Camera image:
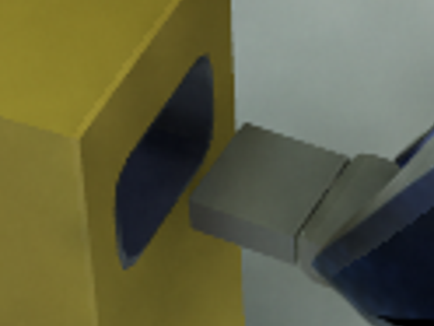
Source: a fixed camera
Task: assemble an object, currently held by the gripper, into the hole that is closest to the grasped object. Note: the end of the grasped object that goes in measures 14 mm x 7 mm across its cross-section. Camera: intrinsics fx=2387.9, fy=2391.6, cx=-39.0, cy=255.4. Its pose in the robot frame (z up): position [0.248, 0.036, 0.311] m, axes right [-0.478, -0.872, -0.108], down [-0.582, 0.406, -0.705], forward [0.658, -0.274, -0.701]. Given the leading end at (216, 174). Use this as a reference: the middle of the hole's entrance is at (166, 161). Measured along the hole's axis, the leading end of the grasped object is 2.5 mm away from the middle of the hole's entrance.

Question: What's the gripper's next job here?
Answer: Tilt the object's tail end 2.6° toward the top of the picture and 3.1° away from the viewer, pivoting on its leading end. Turn it 3.7° clockwise, as seen from its tail end. Move the object 8.1 mm toward the viewer. Then slide it straight in.

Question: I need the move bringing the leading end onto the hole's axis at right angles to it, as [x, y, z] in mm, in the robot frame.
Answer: [-3.0, 4.8, 5.8]

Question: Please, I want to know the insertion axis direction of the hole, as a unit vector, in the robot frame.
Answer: [0.85, 0.53, 0.00]

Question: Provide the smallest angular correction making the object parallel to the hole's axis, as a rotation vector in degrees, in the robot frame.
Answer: [0, 0, 4]

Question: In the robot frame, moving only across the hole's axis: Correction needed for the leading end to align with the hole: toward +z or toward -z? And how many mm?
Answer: 5.8 mm +z
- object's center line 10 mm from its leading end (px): (305, 205)
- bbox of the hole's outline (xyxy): [116, 50, 211, 273]
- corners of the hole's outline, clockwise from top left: (206, 50), (211, 145), (124, 273), (116, 178)
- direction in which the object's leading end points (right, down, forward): [-0.83, -0.32, 0.46]
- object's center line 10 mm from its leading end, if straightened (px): (308, 201)
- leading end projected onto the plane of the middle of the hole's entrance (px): (193, 167)
